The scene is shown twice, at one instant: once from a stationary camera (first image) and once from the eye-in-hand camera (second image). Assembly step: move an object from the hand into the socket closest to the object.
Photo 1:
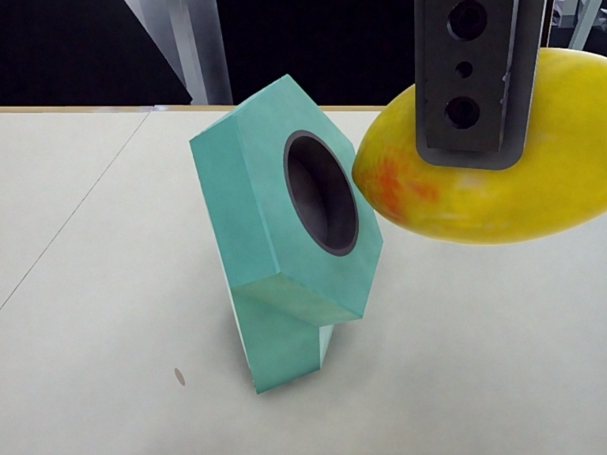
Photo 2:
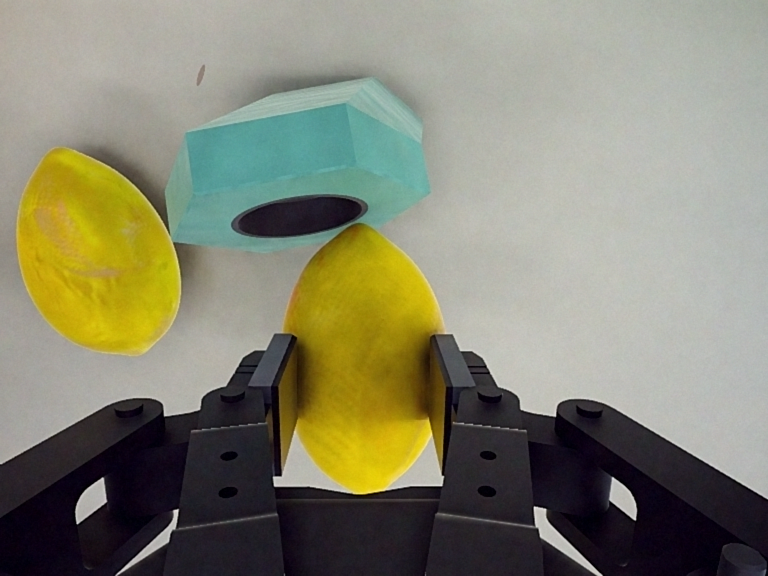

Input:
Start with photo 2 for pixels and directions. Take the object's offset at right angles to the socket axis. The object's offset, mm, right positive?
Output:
16.4 mm

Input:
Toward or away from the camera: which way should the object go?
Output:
Toward the camera

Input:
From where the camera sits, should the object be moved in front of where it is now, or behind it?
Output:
in front

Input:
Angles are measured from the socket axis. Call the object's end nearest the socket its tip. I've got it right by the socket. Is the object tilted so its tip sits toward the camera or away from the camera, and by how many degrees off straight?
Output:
Tip toward the camera, 10°

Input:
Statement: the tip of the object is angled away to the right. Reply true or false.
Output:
true

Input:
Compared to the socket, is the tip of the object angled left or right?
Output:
Right.
